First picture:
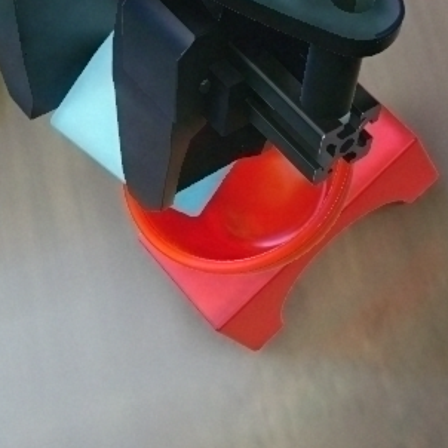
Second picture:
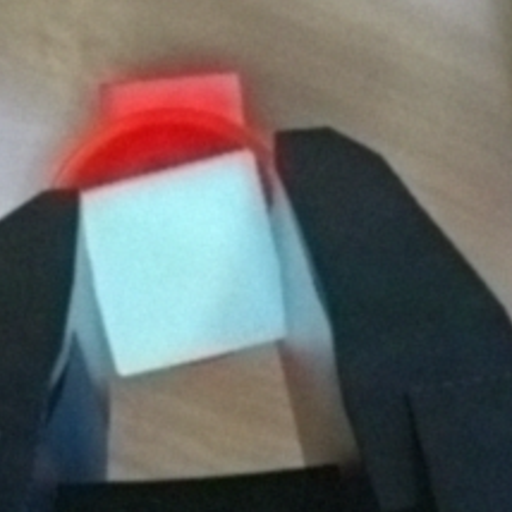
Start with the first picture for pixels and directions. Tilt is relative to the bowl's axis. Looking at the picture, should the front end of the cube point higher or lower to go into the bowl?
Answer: lower
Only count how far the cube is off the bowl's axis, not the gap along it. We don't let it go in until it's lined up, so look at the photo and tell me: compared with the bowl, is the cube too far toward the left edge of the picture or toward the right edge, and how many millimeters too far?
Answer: Toward the left edge, 4 mm
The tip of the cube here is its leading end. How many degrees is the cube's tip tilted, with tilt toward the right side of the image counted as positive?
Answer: 5°
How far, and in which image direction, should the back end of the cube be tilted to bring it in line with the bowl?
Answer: 5° to the right
